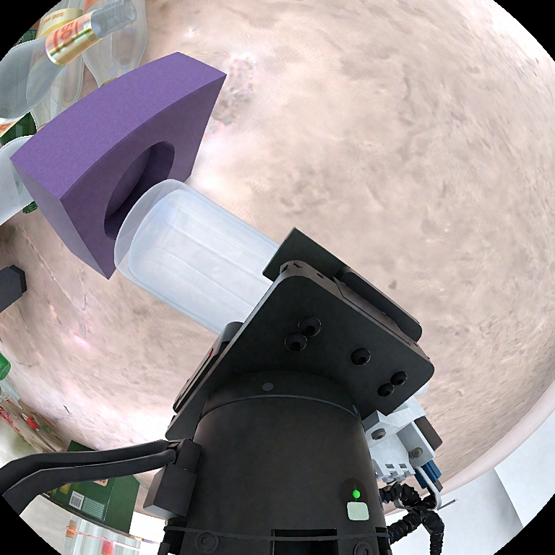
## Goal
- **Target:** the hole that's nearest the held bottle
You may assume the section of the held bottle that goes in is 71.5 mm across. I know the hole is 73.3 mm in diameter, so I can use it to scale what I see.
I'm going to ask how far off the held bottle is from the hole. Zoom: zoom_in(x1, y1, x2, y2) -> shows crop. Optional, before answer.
zoom_in(40, 70, 320, 350)
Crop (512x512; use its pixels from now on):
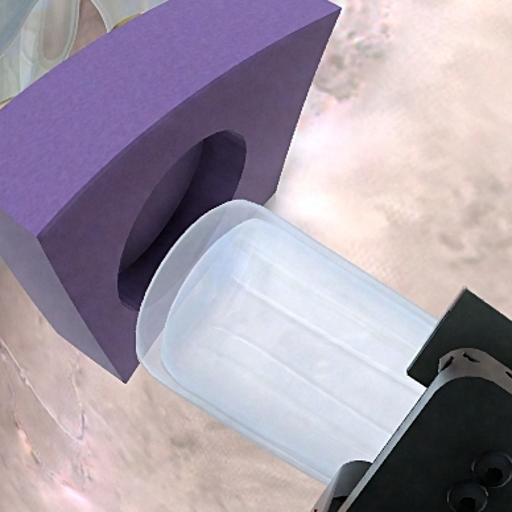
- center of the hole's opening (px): [185, 222]
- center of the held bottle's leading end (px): [192, 281]
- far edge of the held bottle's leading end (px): [216, 292]
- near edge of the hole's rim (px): [151, 192]
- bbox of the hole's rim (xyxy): [117, 129, 245, 310]
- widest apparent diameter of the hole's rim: 208 px
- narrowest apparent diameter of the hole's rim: 74 px
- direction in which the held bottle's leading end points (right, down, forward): [-0.82, -0.53, -0.21]
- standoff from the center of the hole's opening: 13.8 mm
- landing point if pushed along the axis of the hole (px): [163, 262]
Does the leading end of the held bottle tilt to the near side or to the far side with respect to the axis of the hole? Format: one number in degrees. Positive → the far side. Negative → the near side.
+4
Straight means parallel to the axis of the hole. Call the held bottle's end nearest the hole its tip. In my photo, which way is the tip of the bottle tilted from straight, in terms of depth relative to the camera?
Away from the camera
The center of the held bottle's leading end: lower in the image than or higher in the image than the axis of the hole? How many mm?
lower, 16.2 mm
